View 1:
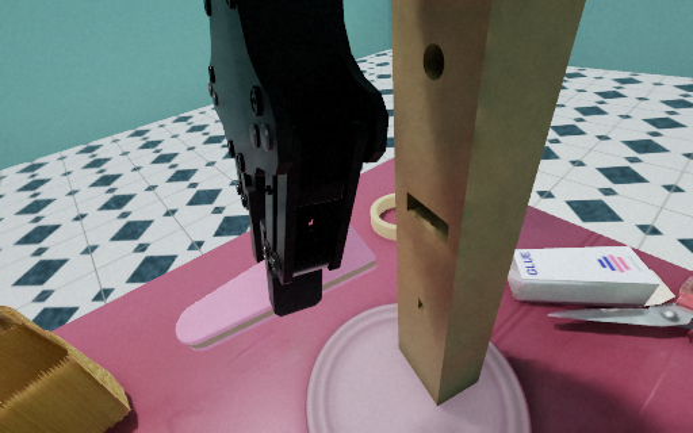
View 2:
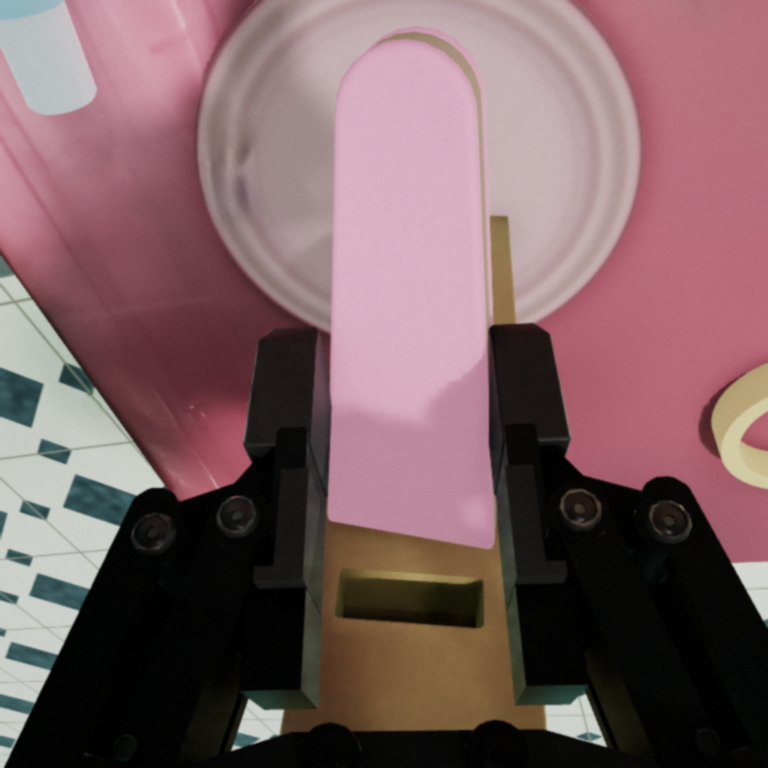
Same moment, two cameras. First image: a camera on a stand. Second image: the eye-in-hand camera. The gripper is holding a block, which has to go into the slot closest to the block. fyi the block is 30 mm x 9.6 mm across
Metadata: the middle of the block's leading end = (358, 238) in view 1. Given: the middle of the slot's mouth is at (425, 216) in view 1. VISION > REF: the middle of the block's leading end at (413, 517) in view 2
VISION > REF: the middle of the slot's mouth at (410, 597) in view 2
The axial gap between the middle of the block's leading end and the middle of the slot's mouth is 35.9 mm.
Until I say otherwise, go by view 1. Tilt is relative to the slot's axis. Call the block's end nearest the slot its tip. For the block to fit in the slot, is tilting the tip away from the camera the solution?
Yes

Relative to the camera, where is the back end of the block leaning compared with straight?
Away from the camera

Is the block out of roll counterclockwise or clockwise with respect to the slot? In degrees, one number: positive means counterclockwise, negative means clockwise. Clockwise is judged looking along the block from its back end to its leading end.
-10

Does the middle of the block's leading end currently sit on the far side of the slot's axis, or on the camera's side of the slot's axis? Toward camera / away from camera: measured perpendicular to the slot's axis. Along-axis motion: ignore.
Camera's side

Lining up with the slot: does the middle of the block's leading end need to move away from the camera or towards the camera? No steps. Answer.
Away

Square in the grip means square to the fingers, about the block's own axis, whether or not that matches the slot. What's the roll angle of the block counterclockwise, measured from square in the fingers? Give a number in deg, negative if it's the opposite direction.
-14

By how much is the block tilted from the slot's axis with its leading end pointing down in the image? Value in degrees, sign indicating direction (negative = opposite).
-7

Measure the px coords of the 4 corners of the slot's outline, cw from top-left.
(406, 191), (449, 225), (446, 245), (406, 210)

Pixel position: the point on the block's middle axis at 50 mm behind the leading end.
(254, 295)

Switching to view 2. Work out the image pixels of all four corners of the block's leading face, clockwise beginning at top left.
(342, 485), (499, 512), (492, 553), (326, 522)

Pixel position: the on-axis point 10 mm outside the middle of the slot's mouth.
(411, 574)

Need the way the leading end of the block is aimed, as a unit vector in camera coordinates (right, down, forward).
[0.02, 0.79, 0.61]

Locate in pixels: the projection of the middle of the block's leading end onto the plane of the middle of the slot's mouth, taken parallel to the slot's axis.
(408, 610)

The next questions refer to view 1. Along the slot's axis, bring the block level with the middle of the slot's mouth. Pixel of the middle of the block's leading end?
(426, 211)
